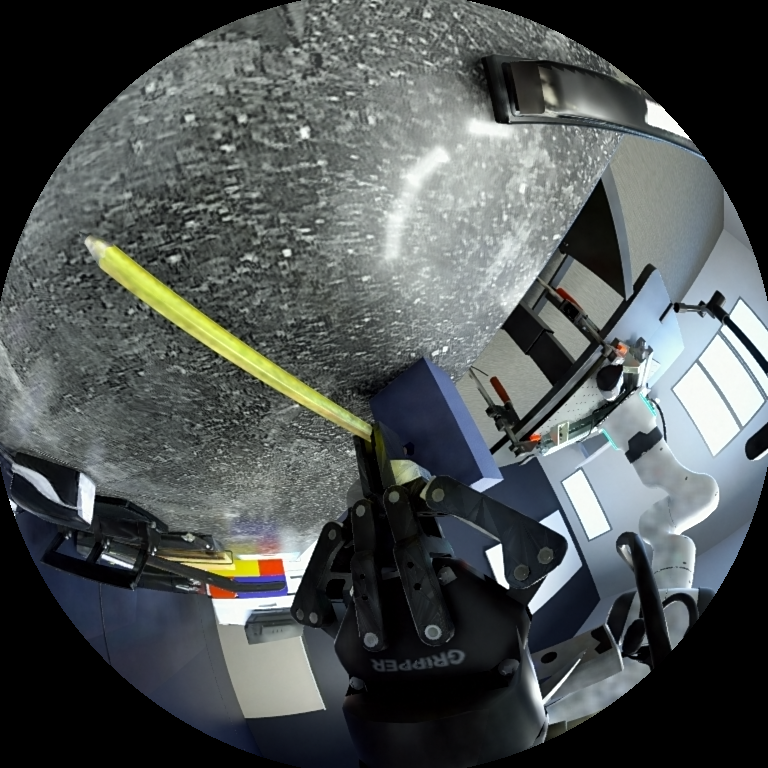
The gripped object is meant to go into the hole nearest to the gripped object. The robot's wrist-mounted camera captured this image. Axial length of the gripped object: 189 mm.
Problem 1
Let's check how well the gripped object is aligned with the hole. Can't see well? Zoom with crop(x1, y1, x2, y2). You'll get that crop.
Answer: crop(350, 410, 450, 510)
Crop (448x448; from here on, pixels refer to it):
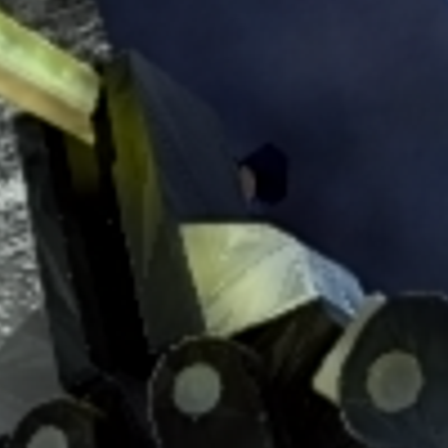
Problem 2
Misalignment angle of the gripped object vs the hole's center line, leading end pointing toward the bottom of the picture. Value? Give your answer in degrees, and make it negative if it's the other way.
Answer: 8
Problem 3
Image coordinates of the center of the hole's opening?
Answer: x=260, y=176
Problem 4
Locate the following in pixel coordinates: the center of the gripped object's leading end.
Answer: x=238, y=188
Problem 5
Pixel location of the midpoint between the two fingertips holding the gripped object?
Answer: x=119, y=110
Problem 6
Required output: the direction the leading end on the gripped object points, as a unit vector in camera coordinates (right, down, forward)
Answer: [0.52, 0.45, 0.72]
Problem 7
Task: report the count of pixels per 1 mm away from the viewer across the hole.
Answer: 5.5
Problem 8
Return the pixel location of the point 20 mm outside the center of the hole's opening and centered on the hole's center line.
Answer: x=170, y=154
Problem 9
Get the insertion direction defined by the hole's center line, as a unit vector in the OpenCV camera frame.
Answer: [0.66, 0.32, 0.68]
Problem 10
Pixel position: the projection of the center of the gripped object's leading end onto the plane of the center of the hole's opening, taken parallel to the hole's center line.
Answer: x=255, y=192
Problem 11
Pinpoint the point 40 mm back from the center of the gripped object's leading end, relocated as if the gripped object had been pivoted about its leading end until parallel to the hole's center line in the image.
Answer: x=32, y=139
